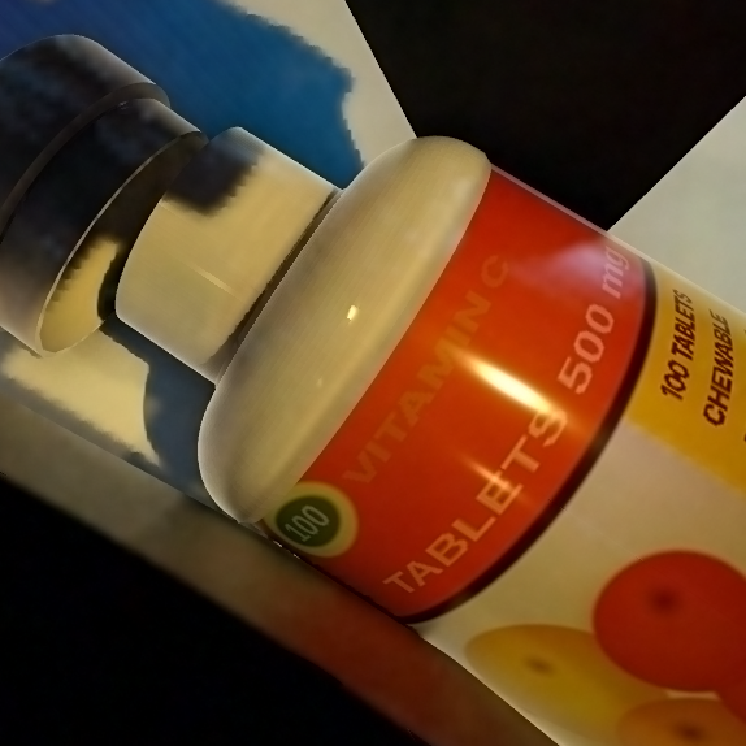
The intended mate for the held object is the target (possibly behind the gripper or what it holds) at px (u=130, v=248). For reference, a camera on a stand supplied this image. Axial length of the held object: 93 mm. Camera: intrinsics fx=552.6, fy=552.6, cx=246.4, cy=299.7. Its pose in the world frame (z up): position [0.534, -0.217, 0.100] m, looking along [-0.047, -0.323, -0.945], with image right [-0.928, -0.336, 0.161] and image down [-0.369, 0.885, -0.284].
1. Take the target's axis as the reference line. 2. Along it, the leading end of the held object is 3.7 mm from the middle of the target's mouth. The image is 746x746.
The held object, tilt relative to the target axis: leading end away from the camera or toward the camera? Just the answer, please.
Away
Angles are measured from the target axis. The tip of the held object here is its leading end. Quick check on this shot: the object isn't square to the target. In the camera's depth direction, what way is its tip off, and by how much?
Away from the camera, 4°
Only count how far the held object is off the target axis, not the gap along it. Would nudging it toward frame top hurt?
Yes
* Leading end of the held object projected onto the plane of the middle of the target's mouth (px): (165, 213)
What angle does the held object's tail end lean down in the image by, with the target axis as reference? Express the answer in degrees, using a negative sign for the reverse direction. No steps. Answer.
-2
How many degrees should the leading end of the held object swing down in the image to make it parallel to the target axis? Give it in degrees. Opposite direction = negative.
-2
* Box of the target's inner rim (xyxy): [39, 137, 206, 352]
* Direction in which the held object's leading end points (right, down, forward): [-0.83, -0.55, 0.11]
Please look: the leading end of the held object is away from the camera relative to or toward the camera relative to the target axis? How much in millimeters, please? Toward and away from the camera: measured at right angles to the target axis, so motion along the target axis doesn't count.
Away, 4.6 mm
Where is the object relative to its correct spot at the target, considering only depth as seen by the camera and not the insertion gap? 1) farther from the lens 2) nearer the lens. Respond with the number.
1
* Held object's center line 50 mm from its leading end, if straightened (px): (473, 433)
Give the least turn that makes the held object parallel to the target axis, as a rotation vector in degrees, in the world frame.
[-1, -4, -1]
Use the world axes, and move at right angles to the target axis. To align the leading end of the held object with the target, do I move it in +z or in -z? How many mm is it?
+z, 2.2 mm
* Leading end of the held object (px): (185, 228)
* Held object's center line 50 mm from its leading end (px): (490, 426)
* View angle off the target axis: 75°
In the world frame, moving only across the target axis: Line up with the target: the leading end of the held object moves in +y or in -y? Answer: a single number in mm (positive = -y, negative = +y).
-7.6
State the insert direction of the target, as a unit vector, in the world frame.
[0.97, -0.25, 0.00]
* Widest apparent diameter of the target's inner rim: 261 px
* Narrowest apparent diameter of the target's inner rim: 71 px
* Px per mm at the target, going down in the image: 7.4
